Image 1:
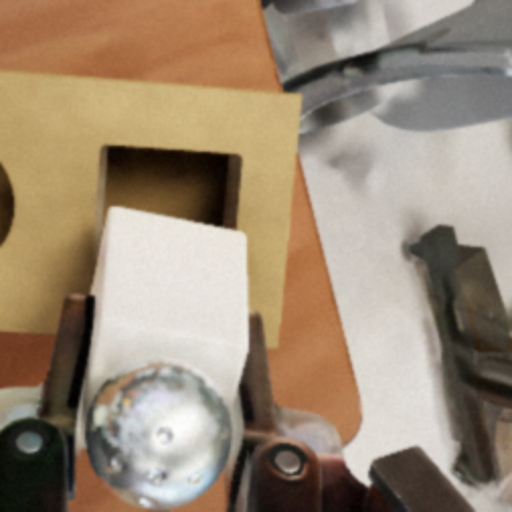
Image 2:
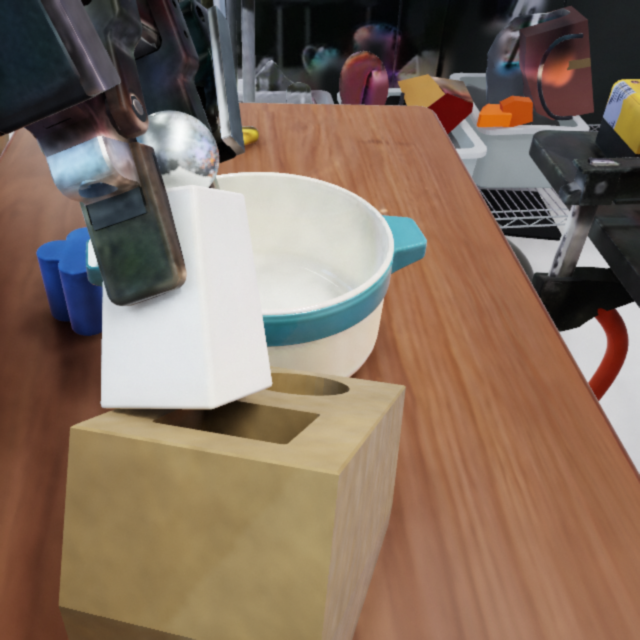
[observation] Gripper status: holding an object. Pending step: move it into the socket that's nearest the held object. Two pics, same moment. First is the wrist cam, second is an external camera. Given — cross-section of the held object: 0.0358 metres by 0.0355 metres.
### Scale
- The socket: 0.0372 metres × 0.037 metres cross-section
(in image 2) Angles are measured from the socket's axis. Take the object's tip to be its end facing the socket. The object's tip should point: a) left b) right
a

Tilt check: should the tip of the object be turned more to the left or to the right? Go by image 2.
left

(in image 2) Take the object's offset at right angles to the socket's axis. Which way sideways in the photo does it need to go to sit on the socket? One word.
right

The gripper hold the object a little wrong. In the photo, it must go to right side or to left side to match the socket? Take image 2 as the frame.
Right side

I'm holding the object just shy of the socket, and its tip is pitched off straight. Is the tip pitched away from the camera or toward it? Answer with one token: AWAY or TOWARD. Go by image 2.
TOWARD

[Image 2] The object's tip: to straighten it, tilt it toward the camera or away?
Away, by 4°.

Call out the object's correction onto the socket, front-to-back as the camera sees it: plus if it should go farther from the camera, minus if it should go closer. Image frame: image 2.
-5.2 mm

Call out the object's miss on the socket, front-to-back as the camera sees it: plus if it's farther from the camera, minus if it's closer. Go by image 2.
+5.2 mm

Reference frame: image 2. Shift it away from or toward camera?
Toward
